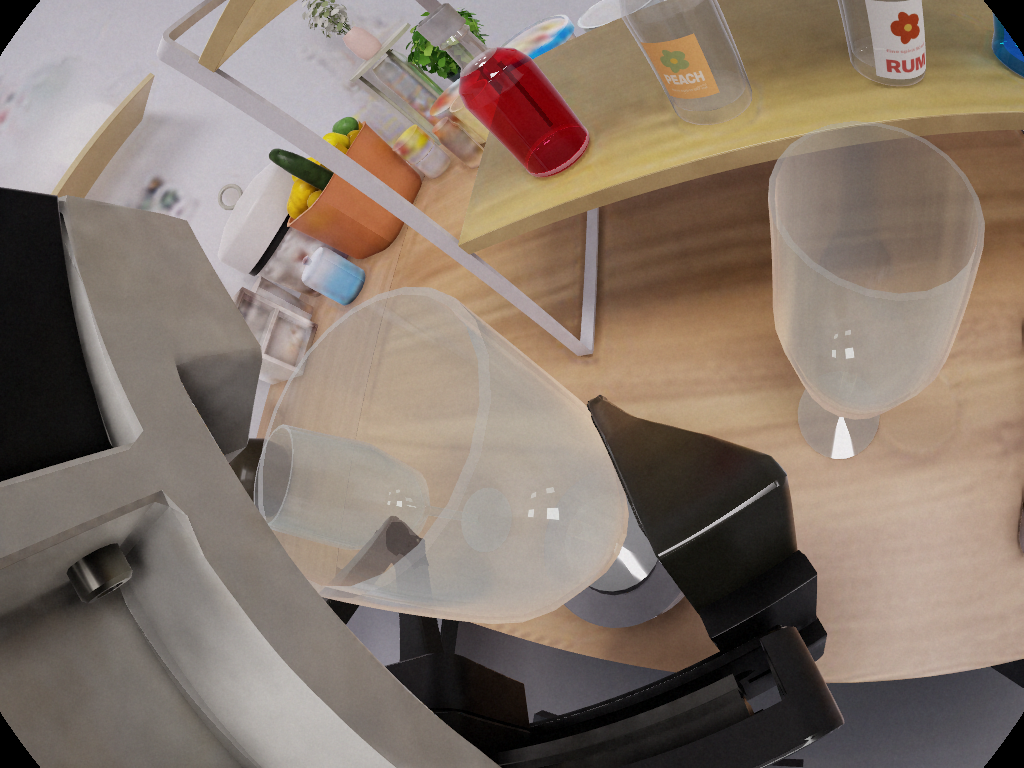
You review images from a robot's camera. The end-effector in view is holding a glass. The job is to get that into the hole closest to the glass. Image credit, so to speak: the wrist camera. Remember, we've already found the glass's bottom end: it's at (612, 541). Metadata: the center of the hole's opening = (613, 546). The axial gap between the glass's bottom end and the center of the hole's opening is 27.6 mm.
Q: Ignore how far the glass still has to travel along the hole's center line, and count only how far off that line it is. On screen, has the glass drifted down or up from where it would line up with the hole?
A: Up
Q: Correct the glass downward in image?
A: Yes
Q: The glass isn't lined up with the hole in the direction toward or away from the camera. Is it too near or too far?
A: Too near
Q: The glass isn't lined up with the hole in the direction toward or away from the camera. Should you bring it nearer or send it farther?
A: Farther
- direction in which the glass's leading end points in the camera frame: [0.45, 0.43, 0.78]
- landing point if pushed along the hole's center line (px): (628, 542)
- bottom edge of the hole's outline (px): (609, 595)
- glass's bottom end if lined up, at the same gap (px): (595, 546)
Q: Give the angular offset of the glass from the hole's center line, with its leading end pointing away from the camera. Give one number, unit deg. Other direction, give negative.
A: +9
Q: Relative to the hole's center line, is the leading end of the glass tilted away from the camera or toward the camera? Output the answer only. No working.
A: away
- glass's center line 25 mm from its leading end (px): (600, 537)
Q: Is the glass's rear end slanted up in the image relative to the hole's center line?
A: yes
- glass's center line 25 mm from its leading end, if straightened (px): (593, 541)
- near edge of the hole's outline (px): (660, 547)
